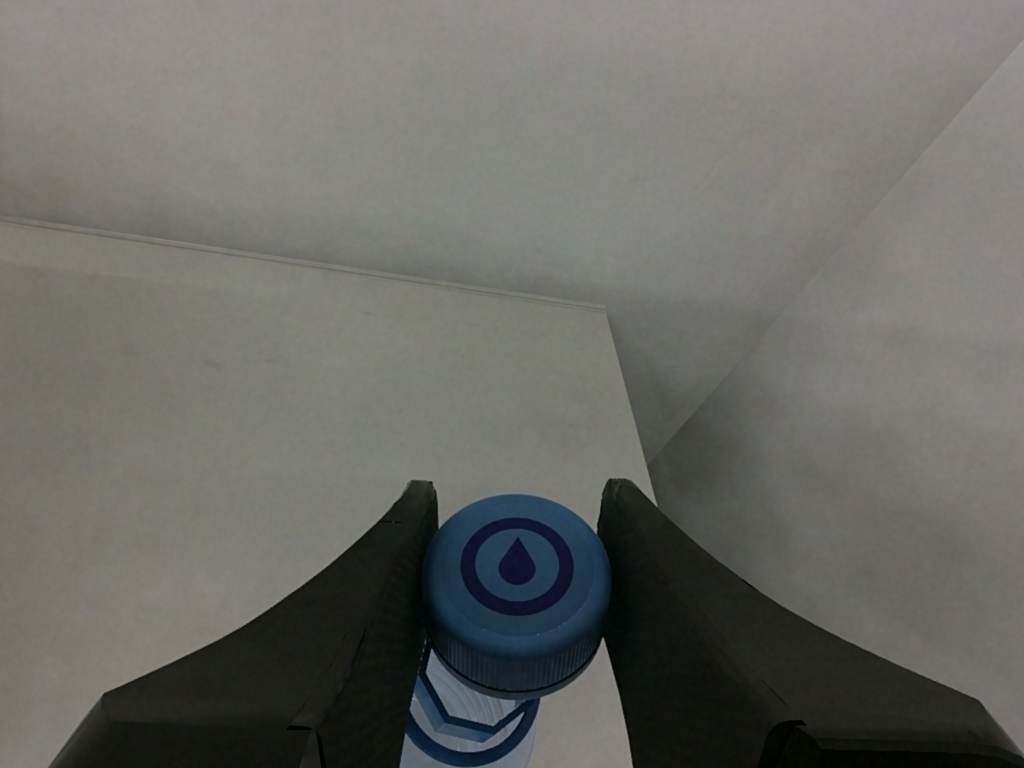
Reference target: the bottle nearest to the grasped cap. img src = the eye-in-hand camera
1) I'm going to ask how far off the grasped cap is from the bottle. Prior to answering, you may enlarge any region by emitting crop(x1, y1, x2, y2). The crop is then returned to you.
crop(330, 438, 660, 768)
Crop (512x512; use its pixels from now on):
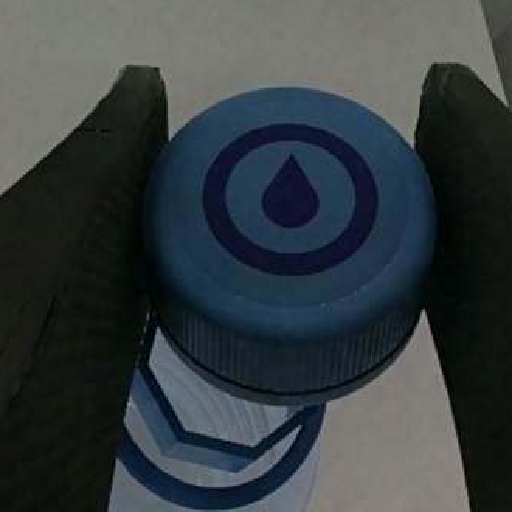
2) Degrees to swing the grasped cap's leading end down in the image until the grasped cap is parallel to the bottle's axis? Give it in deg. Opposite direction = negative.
-11.5
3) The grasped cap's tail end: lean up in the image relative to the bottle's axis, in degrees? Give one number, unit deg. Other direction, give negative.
11.5
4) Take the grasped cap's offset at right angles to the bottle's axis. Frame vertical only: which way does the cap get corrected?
Toward the bottom
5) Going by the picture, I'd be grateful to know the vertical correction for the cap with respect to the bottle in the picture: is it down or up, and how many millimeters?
Down, 3.3 mm
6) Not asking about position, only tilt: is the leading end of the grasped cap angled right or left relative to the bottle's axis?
Right
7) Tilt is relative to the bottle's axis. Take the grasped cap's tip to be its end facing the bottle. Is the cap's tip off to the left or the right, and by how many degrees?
The right, 14.4°
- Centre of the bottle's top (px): (234, 347)
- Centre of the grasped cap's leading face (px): (286, 263)
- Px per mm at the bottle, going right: 7.6
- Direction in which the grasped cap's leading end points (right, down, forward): [-0.02, 0.77, 0.63]
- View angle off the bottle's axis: 19.5 degrees
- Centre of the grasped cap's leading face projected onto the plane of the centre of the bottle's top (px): (237, 320)
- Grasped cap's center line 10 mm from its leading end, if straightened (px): (313, 231)
